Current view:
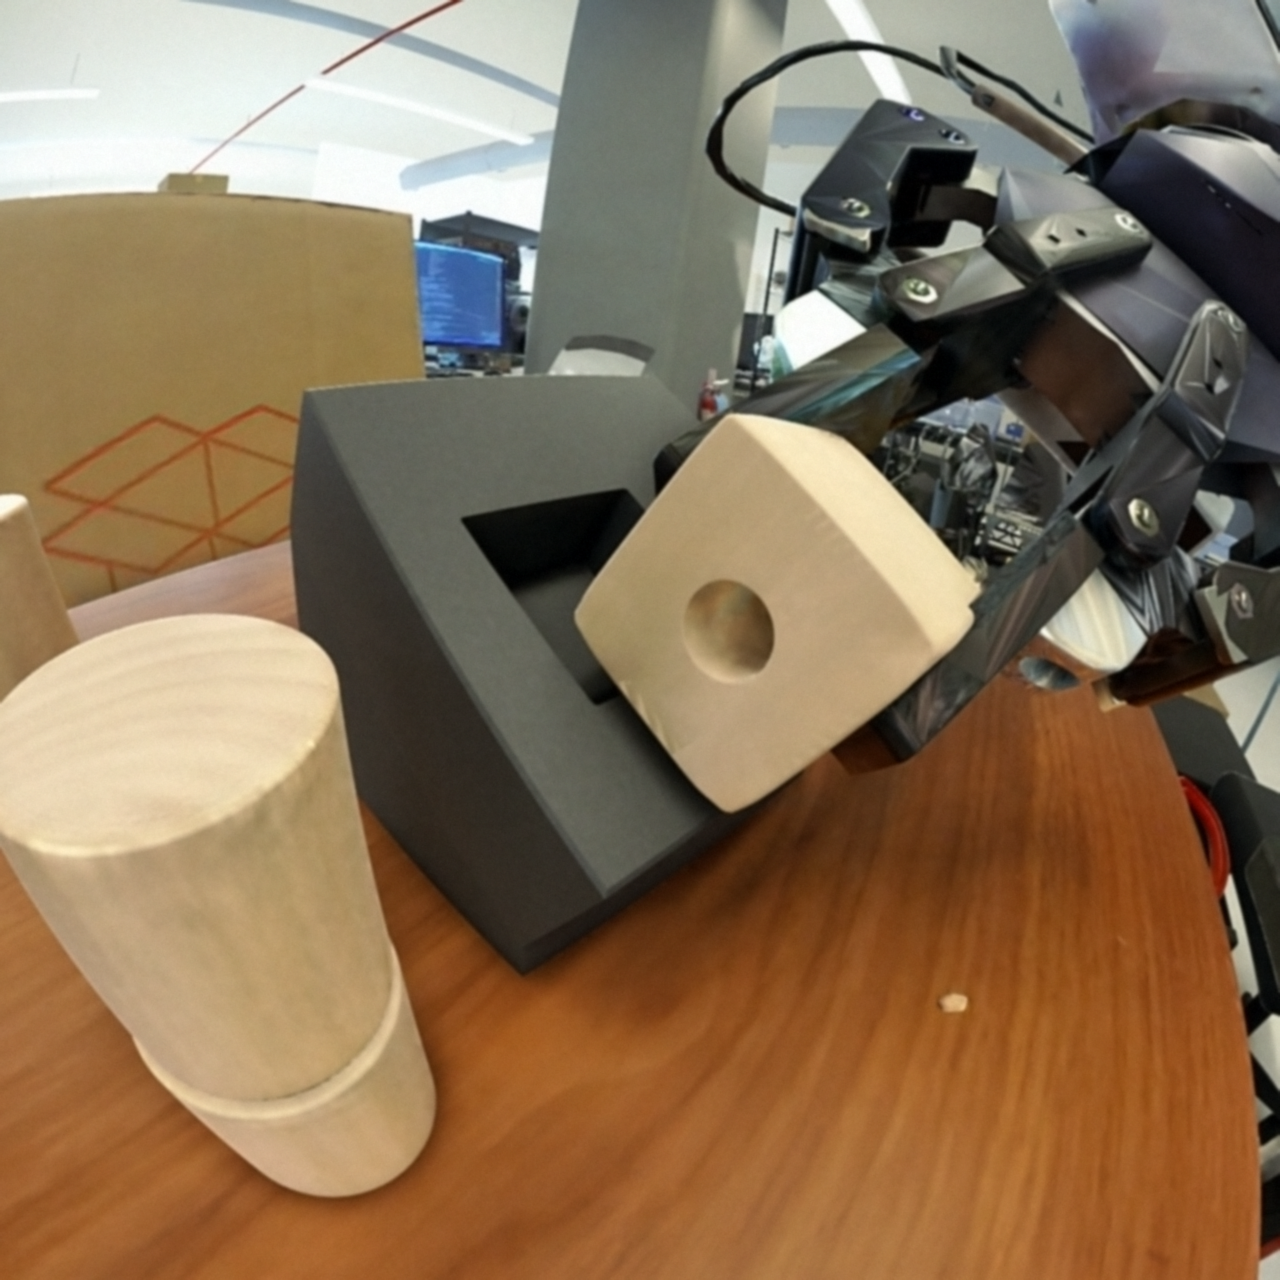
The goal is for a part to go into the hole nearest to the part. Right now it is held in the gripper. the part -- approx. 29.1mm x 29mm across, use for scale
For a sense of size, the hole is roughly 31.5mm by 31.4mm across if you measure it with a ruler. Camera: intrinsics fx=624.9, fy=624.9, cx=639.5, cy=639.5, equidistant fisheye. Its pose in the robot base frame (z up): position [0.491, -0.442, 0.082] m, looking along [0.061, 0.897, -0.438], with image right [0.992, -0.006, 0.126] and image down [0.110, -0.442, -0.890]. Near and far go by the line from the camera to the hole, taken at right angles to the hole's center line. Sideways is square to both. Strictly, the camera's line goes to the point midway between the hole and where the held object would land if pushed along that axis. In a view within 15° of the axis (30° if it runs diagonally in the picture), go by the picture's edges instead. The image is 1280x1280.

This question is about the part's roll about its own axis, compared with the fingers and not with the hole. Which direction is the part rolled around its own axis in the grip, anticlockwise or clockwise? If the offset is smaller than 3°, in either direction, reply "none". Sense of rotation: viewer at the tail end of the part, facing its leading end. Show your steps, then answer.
Across its leading end, its midline runs from [643, 597] to [781, 777]
Square in the fingers, that would run from [642, 598] to [781, 776]
So it's rolled about 1° clockwise
Final answer: none
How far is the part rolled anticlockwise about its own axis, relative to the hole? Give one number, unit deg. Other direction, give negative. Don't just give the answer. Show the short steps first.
Across its leading end, its midline runs from [643, 597] to [781, 777]
Matched to the hole, that would run from [643, 597] to [780, 777]
So it's rolled about 0°
Final answer: 0
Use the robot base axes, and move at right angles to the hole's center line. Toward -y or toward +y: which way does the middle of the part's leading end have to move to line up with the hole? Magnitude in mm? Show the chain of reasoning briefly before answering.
Move to the right ≈ -19.0 mm, along [0.85, -0.29, -0.44]
Move further from the camera ≈ 7.5 mm, along [0.41, 0.89, 0.22]
y: -19.0 × -0.29 + 7.5 × 0.89 = 12.2 mm
Final answer: +y, 12.2 mm
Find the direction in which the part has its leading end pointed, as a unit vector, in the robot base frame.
[-0.41, 0.27, -0.87]
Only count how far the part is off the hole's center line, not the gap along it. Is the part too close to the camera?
Yes.
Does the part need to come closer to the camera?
No.
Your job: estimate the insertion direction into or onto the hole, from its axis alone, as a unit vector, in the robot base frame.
[-0.33, 0.37, -0.87]
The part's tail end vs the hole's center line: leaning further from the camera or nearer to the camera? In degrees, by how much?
Further, 7°
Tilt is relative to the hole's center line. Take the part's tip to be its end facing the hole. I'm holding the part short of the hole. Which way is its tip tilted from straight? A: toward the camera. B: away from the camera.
A
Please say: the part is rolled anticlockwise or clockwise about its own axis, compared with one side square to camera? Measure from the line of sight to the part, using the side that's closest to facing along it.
Clockwise
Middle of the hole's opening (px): [610, 578]
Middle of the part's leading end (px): [710, 684]
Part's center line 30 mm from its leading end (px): [880, 517]
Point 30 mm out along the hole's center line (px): [723, 404]
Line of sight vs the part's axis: 55°
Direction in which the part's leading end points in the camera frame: [-0.52, 0.61, 0.60]
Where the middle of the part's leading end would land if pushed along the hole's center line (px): [699, 696]
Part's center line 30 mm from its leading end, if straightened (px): [867, 519]
